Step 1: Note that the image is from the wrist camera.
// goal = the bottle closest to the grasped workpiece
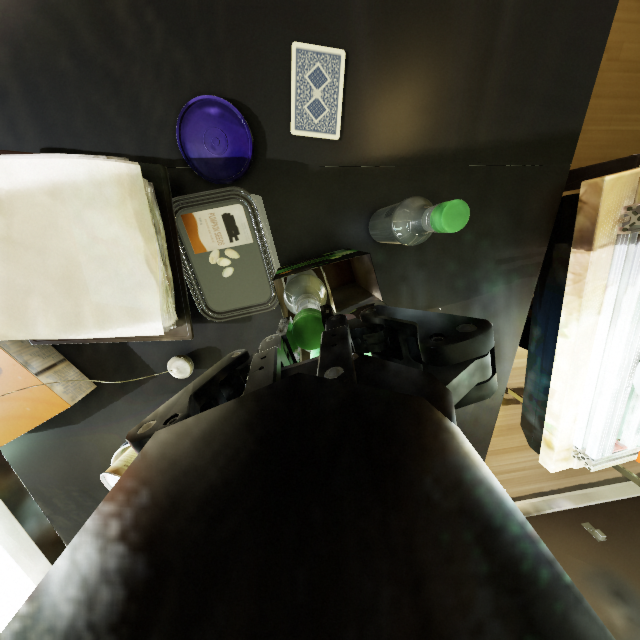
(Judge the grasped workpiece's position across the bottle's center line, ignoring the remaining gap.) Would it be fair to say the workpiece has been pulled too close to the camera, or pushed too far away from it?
pulled

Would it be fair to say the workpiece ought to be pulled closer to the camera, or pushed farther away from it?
pushed

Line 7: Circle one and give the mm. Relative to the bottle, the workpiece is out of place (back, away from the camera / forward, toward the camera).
Forward, toward the camera, 5 mm
